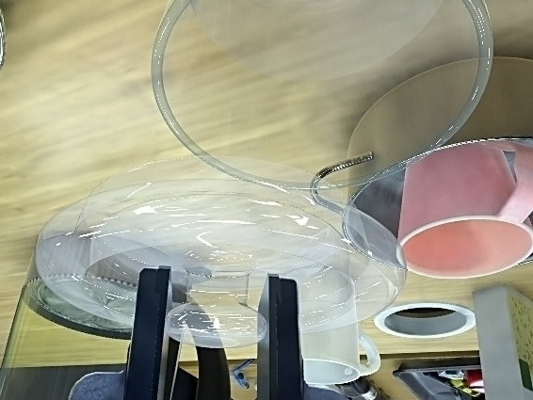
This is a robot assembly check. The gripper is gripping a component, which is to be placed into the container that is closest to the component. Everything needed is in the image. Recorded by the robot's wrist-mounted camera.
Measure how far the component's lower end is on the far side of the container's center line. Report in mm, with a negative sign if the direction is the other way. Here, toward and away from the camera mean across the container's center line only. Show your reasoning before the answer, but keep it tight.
Leading end at (220, 230), container at (309, 97)
Gap along the axis ≈ 36.2 mm
Pushed straight in, it lands at (233, 124)
Its miss has a component of 30.6 px away from the camera
Scale that way ≈ 2.59 px/mm
Offset = 30.6 / 2.59 = 11.8 mm
Final answer: 11.8
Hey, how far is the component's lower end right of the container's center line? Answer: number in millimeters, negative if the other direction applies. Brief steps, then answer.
Leading end at (220, 230), container at (309, 97)
Gap along the axis ≈ 36.2 mm
Pushed straight in, it lands at (233, 124)
Its miss has a component of 74.2 px left
Scale that way ≈ 3.59 px/mm
Offset = 74.2 / 3.59 = 20.7 mm
Final answer: -20.7
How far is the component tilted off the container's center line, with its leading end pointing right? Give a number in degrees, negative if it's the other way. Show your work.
Leading end at (220, 230)
20 mm back along its center line: (216, 303)
If it were straight, that would be at (211, 300)
The difference has a component of 4.5 px right
At about 4.04 px/mm, that's 4.5 / 4.04 = 1.1 mm
Its tail end leans asin(1.1 / 20) = 3° that way, so its leading end points left
Final answer: -3
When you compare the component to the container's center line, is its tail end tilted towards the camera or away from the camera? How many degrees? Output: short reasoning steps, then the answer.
If it were straight, the component would be seen about 59° from end-on
It's seen about 65° from end-on
Its tail end leans 65 - 59 = 6° away from the camera, so its leading end points towards the camera
Final answer: 6° away
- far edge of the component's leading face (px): (223, 277)
